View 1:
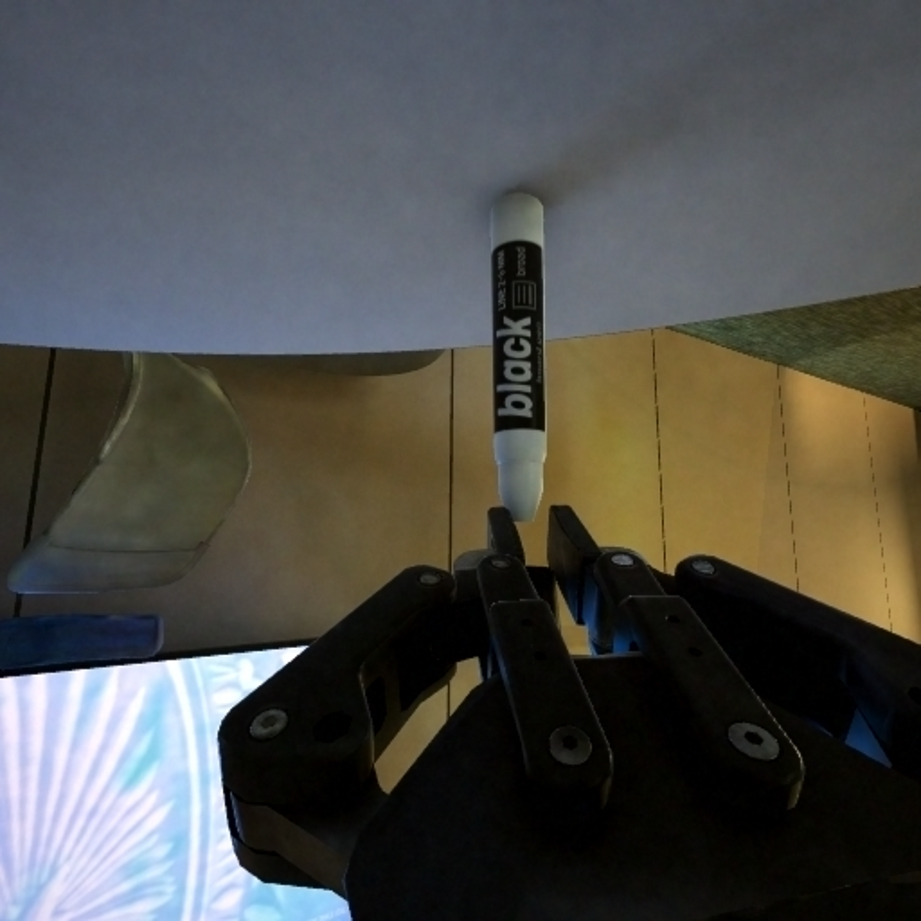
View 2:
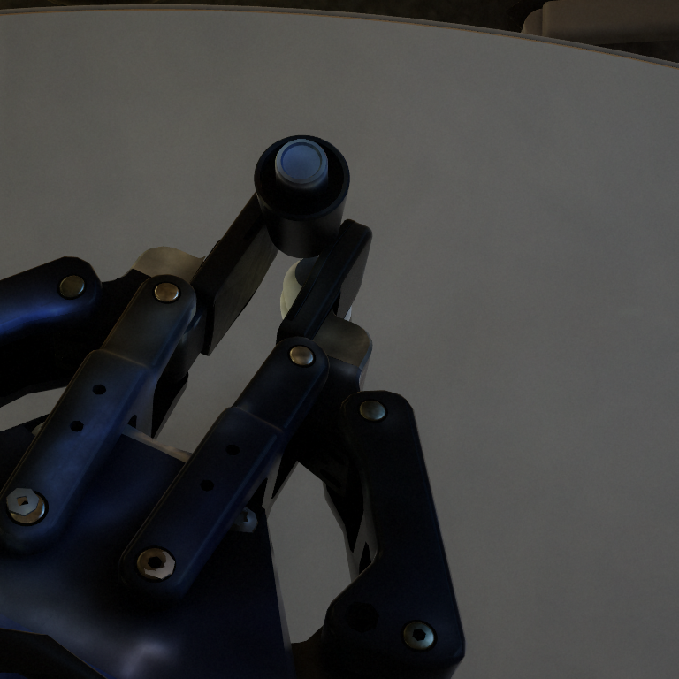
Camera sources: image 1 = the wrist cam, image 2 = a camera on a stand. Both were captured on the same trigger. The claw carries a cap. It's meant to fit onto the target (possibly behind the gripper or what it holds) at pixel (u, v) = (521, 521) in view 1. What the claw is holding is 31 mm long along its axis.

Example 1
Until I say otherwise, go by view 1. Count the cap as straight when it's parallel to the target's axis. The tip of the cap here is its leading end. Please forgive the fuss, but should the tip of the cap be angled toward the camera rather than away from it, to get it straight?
No
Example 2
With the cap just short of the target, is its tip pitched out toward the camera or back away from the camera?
Out toward the camera
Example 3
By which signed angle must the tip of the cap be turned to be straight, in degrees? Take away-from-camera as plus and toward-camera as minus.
+5°
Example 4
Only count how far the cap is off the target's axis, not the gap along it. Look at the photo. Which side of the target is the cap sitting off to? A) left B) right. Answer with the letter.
B
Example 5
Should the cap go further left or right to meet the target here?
left
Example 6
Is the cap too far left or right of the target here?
right
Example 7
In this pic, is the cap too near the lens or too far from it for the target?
Too far
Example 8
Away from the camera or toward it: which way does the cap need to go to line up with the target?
toward
